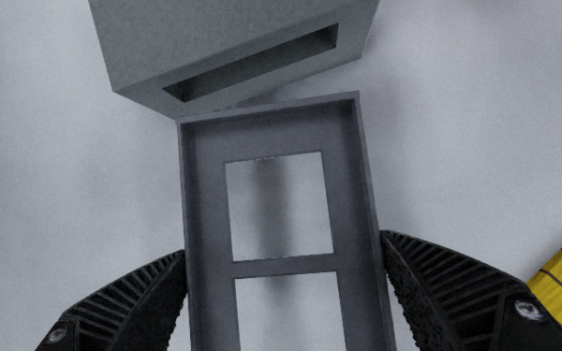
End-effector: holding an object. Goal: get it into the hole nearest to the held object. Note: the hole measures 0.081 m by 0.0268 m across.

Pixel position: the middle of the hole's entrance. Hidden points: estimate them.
[252, 67]
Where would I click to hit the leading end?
[267, 112]
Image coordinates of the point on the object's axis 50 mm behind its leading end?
[279, 222]
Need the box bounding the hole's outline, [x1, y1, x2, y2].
[161, 22, 338, 103]
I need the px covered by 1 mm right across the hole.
2.2
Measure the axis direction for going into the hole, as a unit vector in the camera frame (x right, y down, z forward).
[-0.30, -0.95, 0.11]
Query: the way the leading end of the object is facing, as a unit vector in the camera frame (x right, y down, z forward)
[-0.10, -0.98, 0.16]
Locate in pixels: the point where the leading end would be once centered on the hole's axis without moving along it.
[267, 112]
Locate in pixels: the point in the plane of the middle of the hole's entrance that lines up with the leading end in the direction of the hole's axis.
[253, 66]
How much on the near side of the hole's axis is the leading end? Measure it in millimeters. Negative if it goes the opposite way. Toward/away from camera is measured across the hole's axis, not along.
0
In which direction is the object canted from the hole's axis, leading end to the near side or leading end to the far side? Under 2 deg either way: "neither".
Far side
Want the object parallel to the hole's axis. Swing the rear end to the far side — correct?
Yes
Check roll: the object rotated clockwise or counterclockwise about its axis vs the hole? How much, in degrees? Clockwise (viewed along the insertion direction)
Clockwise, 1 deg
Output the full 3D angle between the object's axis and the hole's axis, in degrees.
12 deg
